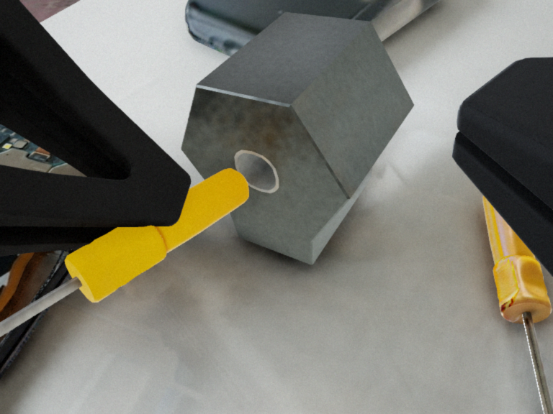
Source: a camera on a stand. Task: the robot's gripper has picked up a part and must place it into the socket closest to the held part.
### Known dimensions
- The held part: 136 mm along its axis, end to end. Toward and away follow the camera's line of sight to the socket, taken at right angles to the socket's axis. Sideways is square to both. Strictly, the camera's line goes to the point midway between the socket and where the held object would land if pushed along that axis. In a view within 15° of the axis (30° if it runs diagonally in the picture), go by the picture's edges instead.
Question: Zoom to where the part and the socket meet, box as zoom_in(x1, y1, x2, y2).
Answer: zoom_in(130, 70, 360, 300)
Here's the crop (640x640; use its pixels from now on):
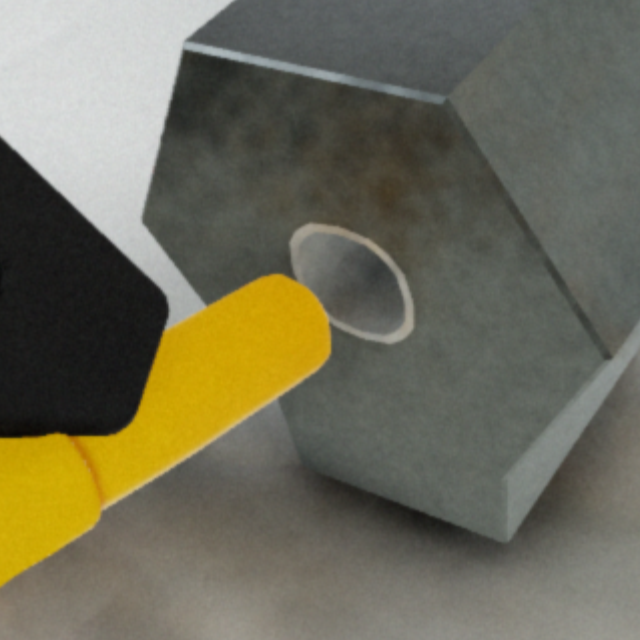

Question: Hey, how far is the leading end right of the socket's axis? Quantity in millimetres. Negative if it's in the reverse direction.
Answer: -1.5

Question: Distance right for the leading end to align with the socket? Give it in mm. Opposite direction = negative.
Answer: 1.5

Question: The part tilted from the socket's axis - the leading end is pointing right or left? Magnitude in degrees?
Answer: Right, 14°
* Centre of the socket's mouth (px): (351,284)
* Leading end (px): (304,314)
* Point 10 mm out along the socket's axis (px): (298,342)
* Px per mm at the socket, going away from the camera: 5.4
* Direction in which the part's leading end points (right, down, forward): [0.69, -0.48, 0.54]
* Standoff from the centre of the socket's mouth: 6.7 mm
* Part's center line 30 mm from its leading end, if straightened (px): (121,513)
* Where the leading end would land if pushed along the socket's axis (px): (340,275)
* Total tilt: 14°
